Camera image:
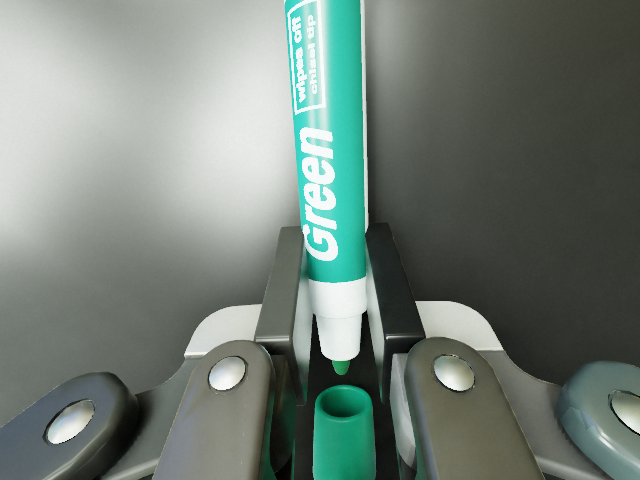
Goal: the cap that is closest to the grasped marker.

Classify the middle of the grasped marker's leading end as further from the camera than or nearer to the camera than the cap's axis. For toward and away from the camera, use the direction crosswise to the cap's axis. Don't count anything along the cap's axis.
further
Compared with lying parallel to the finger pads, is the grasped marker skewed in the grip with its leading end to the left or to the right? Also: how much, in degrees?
left, 0.4 deg
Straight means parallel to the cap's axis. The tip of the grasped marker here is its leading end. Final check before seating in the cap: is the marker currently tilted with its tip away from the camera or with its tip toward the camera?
It is tilted with its tip 5.3° away from the camera.
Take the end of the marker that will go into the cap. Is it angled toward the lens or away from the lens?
Away from the lens
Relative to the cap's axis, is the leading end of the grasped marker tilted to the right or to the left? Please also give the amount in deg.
left, 1.2 deg
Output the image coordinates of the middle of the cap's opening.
[343, 401]
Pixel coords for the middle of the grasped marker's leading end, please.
[341, 372]
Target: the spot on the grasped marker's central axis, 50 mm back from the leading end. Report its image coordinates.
[333, 200]
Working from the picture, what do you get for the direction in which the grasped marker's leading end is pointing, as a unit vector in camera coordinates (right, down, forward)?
[0.06, 0.98, 0.19]
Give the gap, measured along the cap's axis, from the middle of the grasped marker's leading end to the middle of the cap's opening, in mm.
7.0 mm
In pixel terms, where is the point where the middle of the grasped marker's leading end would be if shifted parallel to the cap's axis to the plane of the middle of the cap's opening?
[343, 394]
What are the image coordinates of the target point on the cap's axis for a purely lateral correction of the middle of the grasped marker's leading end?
[341, 378]
